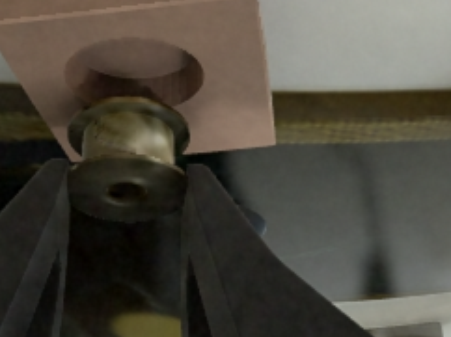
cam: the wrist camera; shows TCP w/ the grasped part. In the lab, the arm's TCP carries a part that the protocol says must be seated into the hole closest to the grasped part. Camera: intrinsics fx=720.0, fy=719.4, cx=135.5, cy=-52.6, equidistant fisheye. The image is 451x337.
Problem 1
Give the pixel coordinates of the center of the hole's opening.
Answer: (133, 78)

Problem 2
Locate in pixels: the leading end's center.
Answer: (128, 133)

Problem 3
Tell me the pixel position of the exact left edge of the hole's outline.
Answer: (63, 75)

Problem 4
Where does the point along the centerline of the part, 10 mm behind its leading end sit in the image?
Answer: (126, 184)

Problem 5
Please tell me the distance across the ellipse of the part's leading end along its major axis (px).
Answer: 122

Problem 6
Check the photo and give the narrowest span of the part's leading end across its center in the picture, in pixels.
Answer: 69

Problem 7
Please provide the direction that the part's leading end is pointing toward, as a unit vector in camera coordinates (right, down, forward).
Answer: [0.02, -0.65, 0.76]

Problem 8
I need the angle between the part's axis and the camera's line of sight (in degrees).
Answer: 55

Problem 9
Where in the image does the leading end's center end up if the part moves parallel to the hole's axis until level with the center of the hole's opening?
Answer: (129, 106)

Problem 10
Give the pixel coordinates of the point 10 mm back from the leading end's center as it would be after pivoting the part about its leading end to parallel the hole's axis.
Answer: (127, 188)

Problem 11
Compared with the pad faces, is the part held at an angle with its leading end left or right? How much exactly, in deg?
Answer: 0°

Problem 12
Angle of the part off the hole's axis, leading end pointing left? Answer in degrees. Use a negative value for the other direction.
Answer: 0

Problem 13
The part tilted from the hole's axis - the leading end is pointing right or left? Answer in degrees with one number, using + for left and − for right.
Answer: 0

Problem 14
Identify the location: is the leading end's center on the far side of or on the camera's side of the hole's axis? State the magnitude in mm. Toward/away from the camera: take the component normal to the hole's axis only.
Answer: 9 mm to the far side

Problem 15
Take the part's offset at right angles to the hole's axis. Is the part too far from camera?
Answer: Yes

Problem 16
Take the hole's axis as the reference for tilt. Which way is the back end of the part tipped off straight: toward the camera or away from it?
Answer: The back end is tipped toward the camera.

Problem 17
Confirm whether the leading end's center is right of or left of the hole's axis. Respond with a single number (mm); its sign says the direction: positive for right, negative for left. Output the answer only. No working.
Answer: -1

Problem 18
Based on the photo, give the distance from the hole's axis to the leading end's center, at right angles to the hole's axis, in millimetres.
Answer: 9
